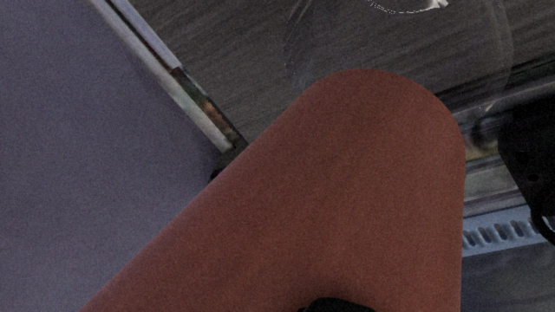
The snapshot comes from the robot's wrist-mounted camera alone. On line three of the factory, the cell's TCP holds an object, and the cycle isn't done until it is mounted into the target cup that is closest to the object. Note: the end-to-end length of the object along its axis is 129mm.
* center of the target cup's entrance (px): (392, 62)
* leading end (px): (374, 144)

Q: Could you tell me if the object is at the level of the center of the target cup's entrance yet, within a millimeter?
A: no
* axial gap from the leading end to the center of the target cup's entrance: 34.1 mm
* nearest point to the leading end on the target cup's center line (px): (382, 121)
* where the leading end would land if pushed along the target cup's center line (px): (384, 85)

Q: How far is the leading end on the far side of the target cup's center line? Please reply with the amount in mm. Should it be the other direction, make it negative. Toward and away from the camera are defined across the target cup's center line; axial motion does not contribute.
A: 10.7

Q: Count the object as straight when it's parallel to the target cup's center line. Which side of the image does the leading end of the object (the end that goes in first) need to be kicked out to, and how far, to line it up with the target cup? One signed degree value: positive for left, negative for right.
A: 9°
